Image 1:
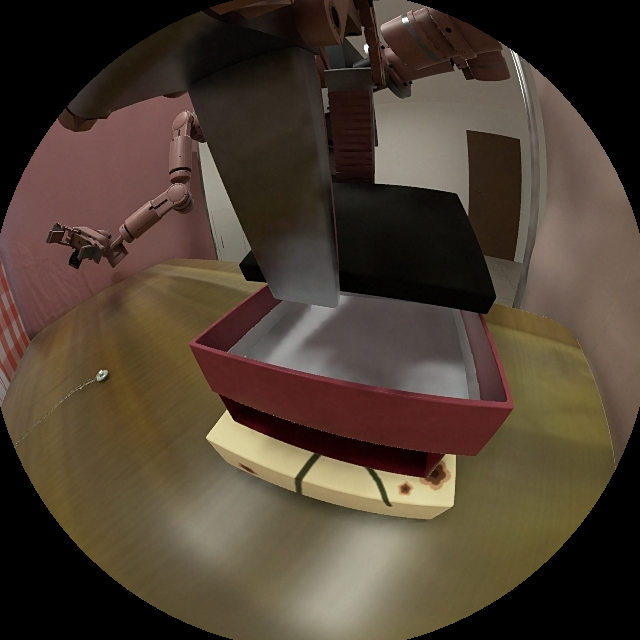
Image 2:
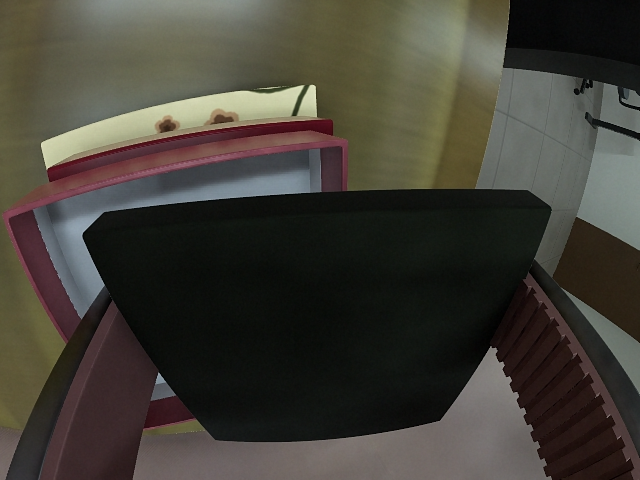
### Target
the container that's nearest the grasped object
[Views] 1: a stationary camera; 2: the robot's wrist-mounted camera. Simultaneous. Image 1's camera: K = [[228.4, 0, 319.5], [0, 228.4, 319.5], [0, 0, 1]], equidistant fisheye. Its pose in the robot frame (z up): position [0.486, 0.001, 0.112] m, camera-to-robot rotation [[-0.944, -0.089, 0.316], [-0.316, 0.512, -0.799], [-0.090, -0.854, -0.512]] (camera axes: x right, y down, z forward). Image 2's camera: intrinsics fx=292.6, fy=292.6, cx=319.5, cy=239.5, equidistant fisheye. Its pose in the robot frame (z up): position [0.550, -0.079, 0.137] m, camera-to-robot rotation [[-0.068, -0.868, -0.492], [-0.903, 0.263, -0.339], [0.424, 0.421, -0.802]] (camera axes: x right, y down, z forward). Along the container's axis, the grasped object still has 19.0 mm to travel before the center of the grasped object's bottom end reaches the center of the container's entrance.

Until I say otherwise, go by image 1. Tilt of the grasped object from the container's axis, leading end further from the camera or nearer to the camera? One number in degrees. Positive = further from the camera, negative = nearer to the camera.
+21
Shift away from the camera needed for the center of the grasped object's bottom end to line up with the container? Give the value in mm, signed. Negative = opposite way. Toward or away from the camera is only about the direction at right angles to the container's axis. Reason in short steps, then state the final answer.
Image 1: leading end at (375, 229), container at (360, 296)
Image 2: leading end at (327, 354), container at (206, 328)
Let g be the gap along the axis, d the offset away from image 1's camera, and s the offset to the right in image 1
s ≈ 5.9 mm
In image 1 it looks 27.8 mm out along the axis: 0.9 g + 0.43 d - 0.02 s = 27.8
In image 2 it looks 25.6 mm across the axis (right is positive): 0.96 d + 0.3 s = 25.6
Solving: g = 19.2 mm, d = 24.8 mm
=> -24.8
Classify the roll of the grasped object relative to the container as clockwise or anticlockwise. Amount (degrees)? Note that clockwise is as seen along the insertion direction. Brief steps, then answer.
Across its leading end, its midline runs from (287, 226) to (469, 243)
Matched to the container, that would run from (288, 225) to (469, 244)
So it's rolled about 1° anticlockwise
=> 1° anticlockwise
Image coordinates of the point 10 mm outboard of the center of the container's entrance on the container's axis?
(359, 268)
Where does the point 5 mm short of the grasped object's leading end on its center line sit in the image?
(375, 219)
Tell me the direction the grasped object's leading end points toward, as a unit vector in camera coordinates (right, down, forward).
[0.15, 0.61, 0.78]
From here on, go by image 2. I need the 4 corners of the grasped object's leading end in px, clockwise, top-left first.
(103, 210), (528, 188), (434, 402), (217, 420)
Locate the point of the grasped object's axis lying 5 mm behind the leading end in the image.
(329, 371)
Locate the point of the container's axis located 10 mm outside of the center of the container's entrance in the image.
(212, 355)
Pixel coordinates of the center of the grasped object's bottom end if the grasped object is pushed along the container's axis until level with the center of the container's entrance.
(297, 306)
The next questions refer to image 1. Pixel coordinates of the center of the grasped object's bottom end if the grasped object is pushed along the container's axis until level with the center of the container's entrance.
(375, 272)
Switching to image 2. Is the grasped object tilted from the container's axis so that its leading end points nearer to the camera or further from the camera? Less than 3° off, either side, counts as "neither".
neither
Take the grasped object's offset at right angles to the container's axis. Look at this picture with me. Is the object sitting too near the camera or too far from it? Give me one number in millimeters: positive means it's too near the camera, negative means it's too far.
-4.4 mm
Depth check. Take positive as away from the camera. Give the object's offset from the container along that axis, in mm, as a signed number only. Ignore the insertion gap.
+4.4
